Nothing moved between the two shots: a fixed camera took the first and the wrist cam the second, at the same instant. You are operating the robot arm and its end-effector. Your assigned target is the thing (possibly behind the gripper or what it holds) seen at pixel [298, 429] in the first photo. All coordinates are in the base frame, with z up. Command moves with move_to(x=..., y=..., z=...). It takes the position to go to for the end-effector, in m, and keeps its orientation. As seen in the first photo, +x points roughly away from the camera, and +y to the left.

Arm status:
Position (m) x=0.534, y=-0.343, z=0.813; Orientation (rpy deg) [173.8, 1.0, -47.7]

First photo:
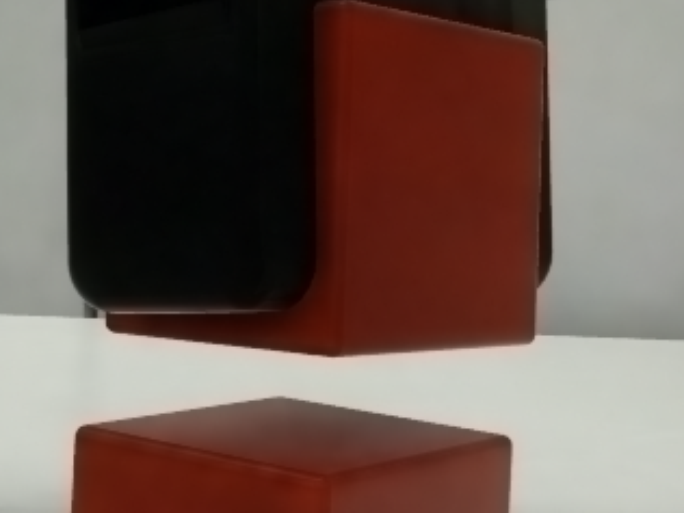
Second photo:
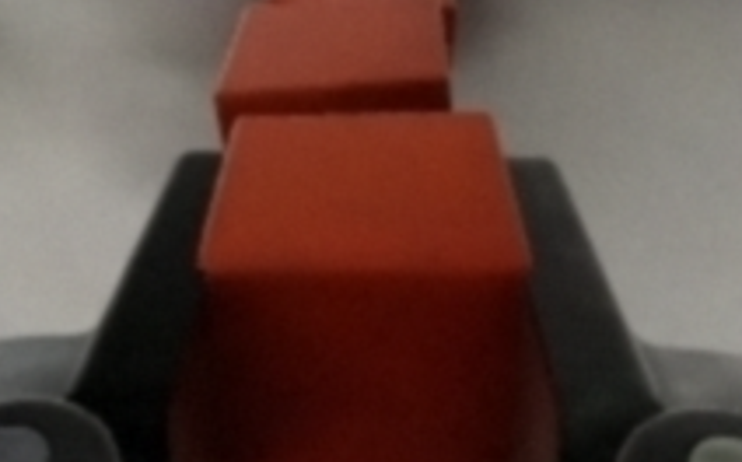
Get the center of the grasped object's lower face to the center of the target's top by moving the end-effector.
move_to(x=0.532, y=-0.341, z=0.806)
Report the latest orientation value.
[173.8, 1.0, -47.7]
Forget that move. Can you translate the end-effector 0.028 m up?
move_to(x=0.534, y=-0.343, z=0.841)
